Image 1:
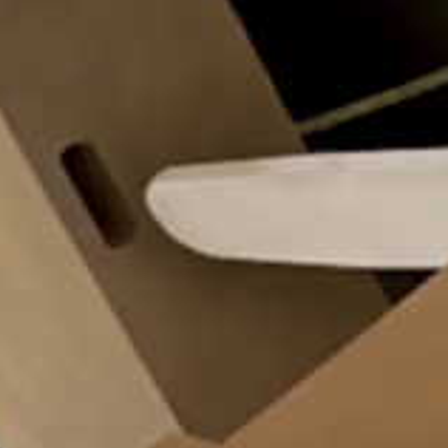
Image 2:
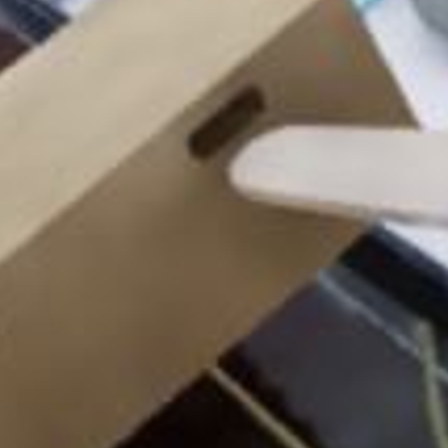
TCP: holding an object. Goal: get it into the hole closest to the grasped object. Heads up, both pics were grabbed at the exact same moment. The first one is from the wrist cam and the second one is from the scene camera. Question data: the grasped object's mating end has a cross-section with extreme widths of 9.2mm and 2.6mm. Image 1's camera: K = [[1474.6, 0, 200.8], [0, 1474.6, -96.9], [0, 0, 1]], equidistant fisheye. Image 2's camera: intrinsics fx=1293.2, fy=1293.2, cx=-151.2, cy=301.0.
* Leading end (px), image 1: (165,211)
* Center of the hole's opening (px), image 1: (99,194)
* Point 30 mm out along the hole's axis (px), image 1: (299,179)
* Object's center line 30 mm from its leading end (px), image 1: (370,207)
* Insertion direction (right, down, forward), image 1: [-0.52, 0.20, 0.83]
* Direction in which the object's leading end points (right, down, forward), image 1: [-0.47, 0.19, 0.86]
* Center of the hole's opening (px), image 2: (226,124)
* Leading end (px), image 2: (244,161)
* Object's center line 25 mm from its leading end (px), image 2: (410,175)
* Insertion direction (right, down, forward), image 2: [-0.28, -0.20, 0.94]
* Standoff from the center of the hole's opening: 6 mm
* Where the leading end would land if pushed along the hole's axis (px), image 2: (213,156)
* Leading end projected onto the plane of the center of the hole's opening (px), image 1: (132,213)
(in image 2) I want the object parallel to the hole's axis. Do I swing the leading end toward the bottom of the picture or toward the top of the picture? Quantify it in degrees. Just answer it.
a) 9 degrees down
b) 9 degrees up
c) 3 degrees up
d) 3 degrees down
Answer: c
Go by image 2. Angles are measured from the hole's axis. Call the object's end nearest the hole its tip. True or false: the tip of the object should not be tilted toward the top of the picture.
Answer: False
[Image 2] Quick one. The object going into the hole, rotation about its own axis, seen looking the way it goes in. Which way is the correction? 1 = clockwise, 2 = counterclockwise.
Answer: 1
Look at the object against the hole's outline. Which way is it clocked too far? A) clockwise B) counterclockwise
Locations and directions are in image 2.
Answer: B
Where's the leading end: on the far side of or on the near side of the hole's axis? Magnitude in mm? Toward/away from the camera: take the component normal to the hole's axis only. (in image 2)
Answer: Near side, 1 mm
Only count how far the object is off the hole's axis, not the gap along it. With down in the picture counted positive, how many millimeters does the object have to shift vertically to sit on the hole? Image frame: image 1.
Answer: -2 mm
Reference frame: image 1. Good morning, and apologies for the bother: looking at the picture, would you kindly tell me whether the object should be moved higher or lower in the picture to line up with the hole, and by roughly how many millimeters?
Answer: Higher, by 2 mm
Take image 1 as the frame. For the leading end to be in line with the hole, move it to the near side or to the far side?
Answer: Near side
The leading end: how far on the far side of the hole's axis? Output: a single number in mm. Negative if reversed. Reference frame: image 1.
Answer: 3
